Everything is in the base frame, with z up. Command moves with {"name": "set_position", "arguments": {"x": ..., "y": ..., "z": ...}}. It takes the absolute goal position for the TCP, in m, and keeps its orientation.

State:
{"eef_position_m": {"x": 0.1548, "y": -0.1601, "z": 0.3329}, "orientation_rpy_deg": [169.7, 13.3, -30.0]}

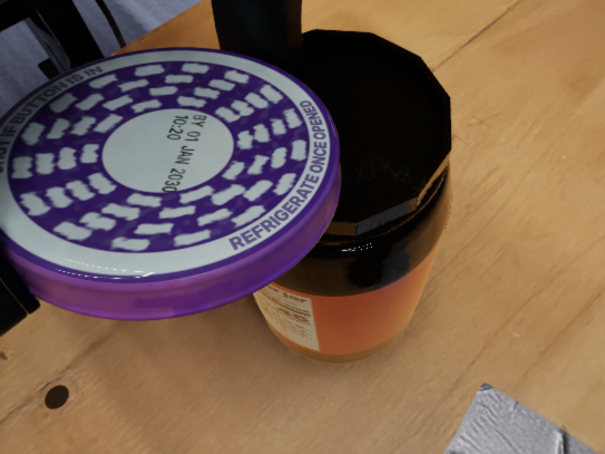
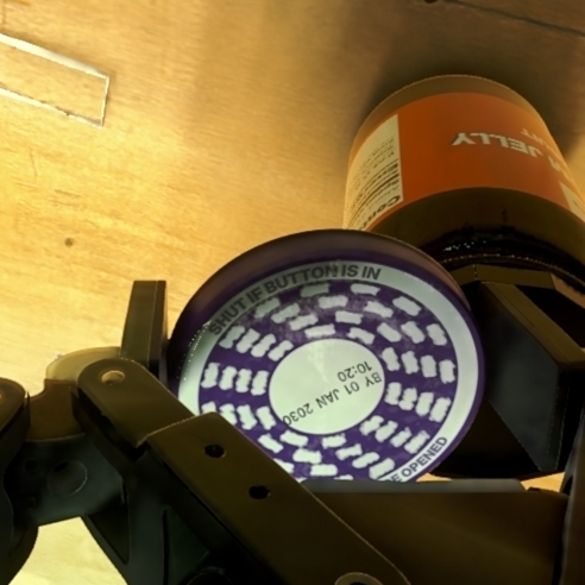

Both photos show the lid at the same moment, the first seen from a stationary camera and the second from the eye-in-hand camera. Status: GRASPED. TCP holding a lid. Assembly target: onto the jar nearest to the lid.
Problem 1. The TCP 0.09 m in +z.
{"name": "set_position", "arguments": {"x": 0.1548, "y": -0.1601, "z": 0.4229}}
